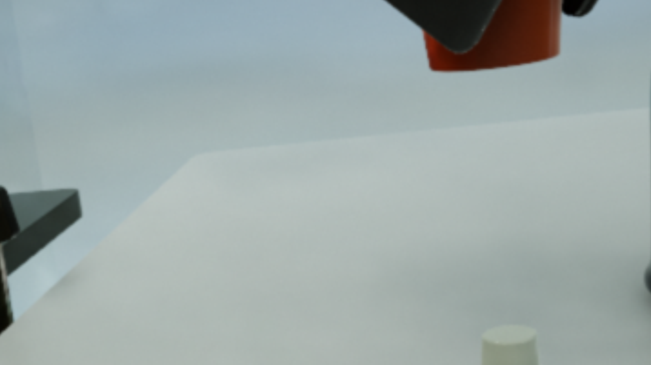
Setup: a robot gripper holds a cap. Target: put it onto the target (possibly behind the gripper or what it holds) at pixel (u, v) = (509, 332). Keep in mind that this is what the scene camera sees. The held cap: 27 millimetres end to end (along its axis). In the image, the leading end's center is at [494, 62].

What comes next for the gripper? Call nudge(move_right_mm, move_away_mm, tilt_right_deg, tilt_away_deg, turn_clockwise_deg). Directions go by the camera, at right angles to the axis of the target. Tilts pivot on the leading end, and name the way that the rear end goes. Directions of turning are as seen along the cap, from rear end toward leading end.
nudge(-0.1, -4.9, 0, -1, 0)
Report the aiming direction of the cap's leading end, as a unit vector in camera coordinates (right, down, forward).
[0.14, 0.95, 0.27]
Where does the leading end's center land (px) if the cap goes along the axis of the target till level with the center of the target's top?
[509, 320]
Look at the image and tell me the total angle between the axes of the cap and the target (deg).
1°
